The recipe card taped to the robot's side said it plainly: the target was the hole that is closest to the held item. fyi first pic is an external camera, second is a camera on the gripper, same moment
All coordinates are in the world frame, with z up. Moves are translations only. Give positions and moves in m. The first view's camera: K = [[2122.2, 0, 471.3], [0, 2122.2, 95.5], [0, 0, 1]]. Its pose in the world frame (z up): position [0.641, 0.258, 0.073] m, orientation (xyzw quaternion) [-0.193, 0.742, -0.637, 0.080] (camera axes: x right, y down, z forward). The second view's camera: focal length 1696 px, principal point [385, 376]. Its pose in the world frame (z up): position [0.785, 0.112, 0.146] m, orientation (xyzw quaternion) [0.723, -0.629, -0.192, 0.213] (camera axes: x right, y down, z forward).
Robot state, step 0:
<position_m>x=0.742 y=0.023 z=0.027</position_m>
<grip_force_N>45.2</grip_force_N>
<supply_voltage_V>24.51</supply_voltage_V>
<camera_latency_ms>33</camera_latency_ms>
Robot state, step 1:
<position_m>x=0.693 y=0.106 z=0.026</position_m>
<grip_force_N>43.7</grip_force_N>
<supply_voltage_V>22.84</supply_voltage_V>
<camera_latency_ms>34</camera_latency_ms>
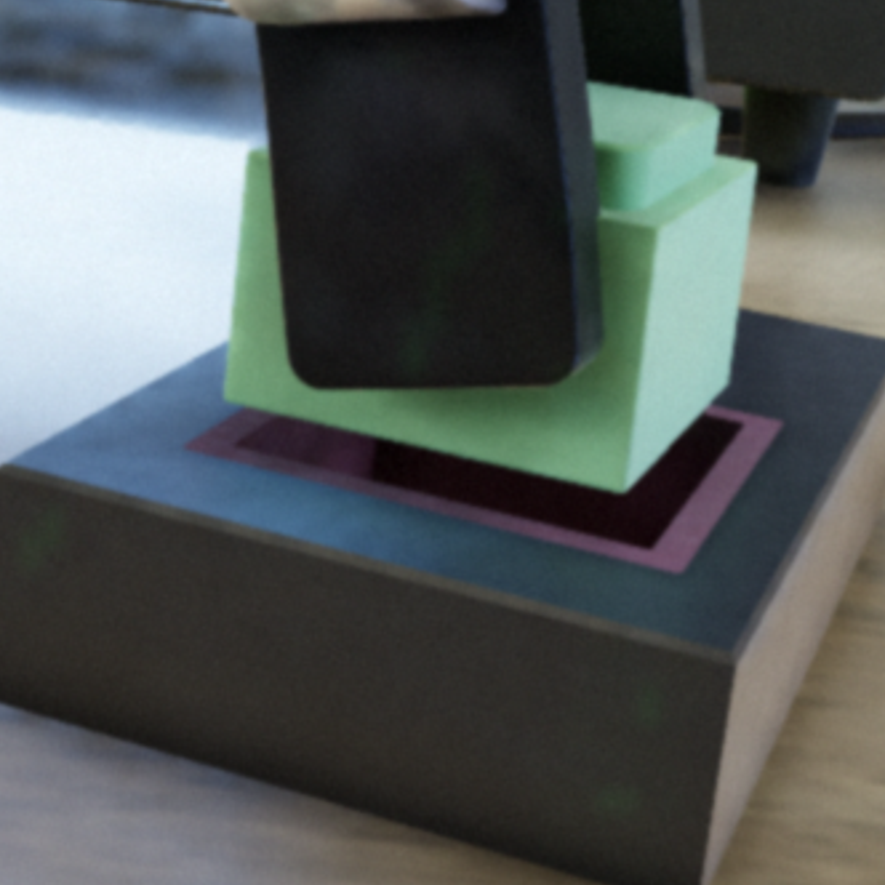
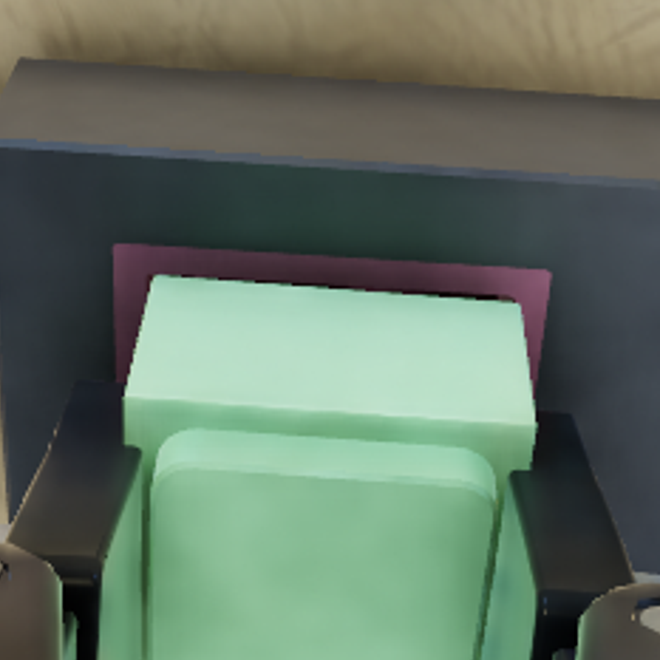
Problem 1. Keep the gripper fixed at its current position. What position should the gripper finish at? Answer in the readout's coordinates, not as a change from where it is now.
x=0.693 y=0.106 z=0.026
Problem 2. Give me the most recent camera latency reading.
34 ms
